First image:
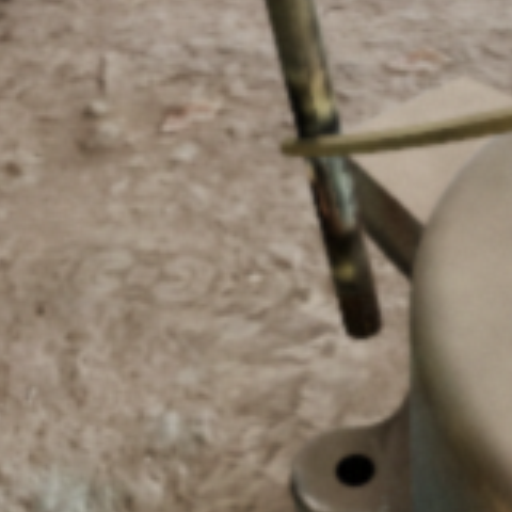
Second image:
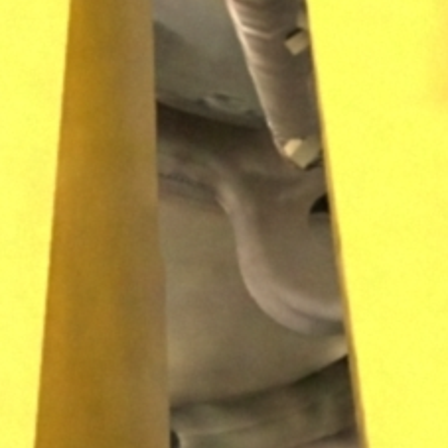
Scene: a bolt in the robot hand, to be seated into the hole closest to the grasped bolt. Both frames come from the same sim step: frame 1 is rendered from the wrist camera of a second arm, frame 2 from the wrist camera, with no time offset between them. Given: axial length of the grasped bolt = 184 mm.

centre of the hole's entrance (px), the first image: (355, 470)
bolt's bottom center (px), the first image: (364, 329)
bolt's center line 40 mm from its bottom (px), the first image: (303, 57)
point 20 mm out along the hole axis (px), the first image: (344, 387)
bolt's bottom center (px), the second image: (306, 142)
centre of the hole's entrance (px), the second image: (337, 220)
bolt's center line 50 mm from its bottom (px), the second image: (289, 76)
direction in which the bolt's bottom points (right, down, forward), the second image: [0.03, 0.20, 0.98]
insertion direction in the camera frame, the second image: [-0.14, 0.32, 0.94]
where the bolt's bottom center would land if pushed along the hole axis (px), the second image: (270, 197)
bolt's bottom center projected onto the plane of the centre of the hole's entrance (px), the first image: (374, 435)
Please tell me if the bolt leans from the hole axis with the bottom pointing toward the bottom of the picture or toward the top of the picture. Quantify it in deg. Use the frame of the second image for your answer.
up, 7.5 degrees
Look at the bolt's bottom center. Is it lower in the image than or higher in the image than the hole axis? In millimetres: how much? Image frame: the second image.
higher, 2.1 mm
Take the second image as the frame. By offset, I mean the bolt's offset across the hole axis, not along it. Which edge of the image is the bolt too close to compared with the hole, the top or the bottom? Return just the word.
top
